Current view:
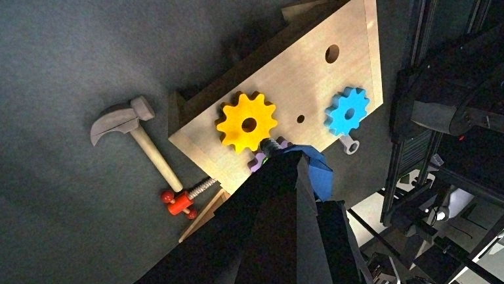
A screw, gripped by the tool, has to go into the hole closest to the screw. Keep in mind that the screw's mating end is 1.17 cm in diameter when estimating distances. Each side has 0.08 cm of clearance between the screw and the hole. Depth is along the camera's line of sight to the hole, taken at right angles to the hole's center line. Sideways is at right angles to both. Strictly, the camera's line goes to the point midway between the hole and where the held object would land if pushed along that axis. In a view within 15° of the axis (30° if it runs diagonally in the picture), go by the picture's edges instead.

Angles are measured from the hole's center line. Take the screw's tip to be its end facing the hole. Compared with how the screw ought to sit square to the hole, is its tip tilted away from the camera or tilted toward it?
Away from the camera
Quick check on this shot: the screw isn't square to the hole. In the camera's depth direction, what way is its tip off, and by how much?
Away from the camera, 12°
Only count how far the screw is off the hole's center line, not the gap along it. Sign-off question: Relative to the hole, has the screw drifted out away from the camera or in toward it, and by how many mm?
Out away from the camera, 3 mm
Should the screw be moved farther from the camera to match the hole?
No
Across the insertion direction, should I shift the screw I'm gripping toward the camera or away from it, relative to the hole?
I should shift it toward the camera.
